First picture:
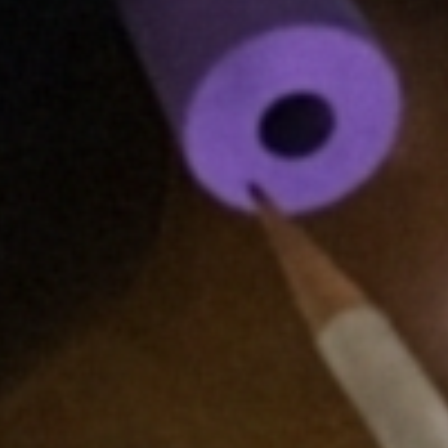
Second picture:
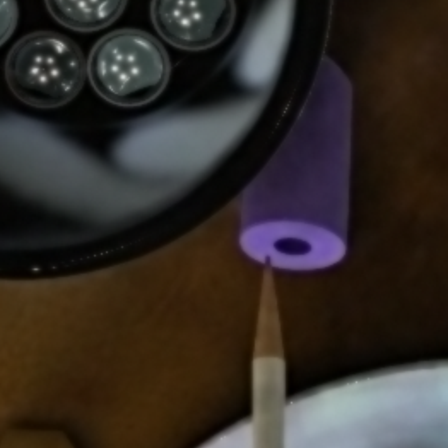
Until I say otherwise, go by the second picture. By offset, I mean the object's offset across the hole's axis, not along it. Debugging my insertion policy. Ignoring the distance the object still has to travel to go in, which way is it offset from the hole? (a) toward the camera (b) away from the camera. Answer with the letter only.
a
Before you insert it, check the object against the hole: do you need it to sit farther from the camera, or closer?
Farther
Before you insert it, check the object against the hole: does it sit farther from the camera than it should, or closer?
Closer
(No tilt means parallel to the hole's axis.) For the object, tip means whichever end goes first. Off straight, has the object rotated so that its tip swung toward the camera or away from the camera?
Toward the camera
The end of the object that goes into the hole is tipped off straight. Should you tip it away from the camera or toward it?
away
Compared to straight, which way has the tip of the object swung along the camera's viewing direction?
Toward the camera
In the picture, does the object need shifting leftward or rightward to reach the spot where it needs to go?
It needs shifting rightward.
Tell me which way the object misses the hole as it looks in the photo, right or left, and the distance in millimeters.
Left, 5 millimeters
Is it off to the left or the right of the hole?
left
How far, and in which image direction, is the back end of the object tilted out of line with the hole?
4.6° to the right
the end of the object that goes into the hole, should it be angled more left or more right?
right
